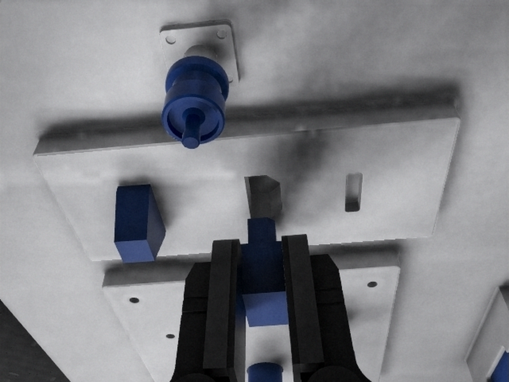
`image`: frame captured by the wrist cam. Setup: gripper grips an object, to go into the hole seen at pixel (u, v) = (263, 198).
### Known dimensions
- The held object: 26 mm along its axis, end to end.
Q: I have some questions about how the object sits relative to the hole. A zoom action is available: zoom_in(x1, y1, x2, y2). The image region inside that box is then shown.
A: zoom_in(170, 150, 360, 340)
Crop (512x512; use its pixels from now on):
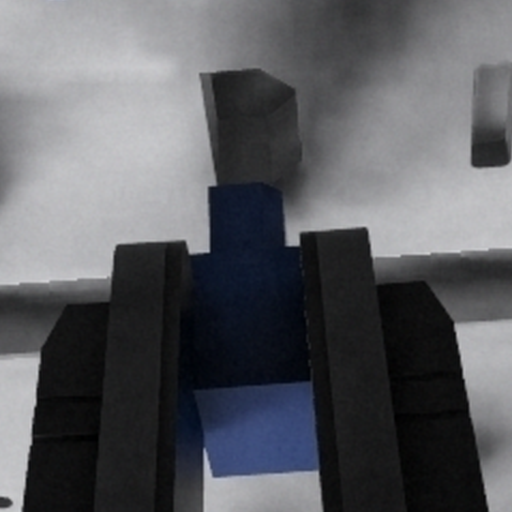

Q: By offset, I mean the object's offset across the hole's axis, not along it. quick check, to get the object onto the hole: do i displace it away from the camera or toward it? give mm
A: toward the camera, 10.4 mm

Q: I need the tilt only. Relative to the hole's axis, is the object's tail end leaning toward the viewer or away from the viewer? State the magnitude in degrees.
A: Away, 6 deg
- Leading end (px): (250, 224)
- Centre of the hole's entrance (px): (252, 131)
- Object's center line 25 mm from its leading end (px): (260, 425)
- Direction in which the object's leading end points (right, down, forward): [-0.03, -0.78, 0.63]
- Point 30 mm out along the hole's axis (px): (260, 355)
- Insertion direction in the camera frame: [-0.01, -0.71, 0.70]
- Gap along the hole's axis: 4.9 mm
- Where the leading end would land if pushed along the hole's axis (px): (249, 192)
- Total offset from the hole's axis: 10.4 mm
